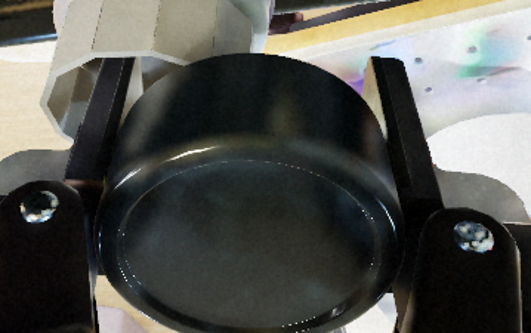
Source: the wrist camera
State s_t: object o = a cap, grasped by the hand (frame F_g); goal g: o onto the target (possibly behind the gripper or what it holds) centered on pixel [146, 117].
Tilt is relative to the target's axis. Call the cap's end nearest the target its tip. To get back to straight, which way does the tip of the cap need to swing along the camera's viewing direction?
Toward the camera
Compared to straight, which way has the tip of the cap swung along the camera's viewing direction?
Away from the camera
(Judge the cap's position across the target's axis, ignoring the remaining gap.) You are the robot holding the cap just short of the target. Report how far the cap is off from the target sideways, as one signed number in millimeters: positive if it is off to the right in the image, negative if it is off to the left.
+19 mm
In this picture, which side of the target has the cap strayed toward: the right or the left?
It has strayed toward the right.
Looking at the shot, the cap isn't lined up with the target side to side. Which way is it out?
Right
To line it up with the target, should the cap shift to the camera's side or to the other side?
the other side
